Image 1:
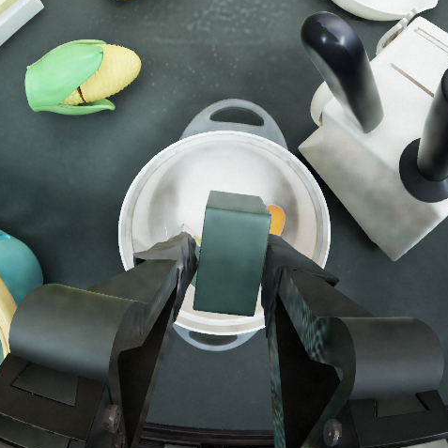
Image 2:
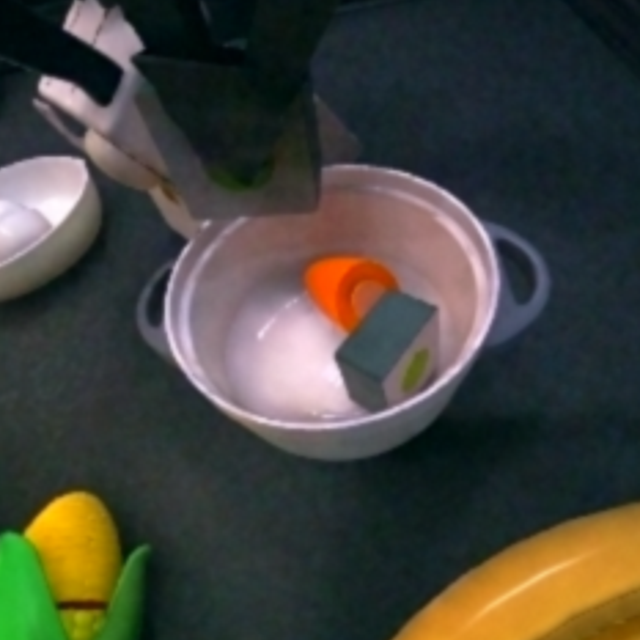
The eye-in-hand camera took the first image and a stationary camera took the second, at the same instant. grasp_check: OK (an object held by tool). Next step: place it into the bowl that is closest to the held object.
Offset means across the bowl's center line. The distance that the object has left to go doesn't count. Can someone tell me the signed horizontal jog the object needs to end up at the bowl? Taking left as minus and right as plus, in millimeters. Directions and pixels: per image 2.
+12.3 mm
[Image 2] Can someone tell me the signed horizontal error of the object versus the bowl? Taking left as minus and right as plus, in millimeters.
-12.3 mm
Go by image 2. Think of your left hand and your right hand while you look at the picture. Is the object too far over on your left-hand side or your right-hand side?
It's too far over on the left-hand side.
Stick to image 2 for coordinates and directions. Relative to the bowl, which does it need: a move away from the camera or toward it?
toward
